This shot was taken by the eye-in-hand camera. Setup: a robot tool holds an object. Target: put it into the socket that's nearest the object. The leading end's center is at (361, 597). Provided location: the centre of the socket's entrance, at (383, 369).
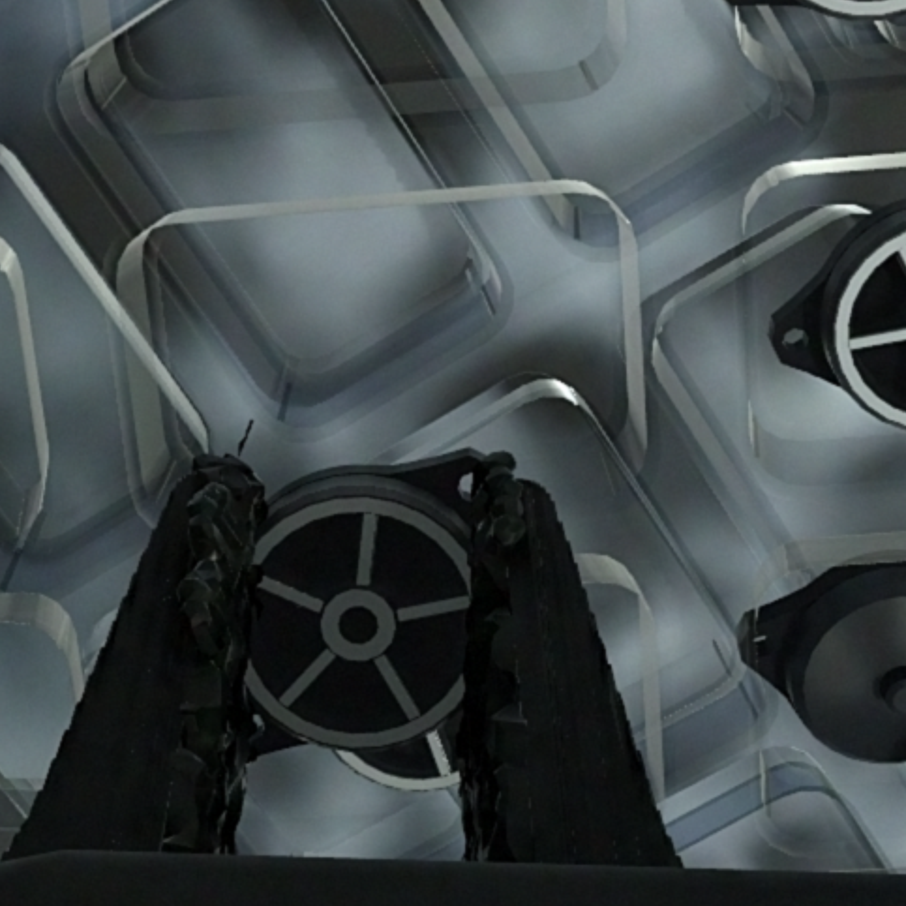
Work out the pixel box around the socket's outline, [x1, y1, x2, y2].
[102, 186, 654, 540]
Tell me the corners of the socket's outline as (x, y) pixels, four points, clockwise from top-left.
(102, 228), (638, 186), (654, 504), (144, 540)
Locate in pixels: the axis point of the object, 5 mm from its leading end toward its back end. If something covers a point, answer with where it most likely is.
(358, 618)
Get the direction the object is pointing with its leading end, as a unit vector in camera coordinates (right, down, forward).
[0.02, -0.22, 0.98]
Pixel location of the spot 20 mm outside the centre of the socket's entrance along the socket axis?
(375, 455)
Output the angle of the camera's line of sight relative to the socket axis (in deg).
18 degrees
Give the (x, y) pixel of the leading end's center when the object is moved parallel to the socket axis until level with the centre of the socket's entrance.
(374, 457)
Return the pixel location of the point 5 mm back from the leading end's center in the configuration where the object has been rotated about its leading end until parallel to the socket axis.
(358, 627)
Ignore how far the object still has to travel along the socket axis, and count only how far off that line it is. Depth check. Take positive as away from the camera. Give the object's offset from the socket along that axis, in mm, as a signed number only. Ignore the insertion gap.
+8
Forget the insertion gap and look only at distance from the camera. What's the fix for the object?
Move it toward the camera.
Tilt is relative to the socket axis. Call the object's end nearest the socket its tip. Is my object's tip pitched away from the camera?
Yes.
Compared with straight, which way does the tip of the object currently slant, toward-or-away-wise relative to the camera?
Away from the camera
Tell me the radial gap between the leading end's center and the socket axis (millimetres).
8 mm
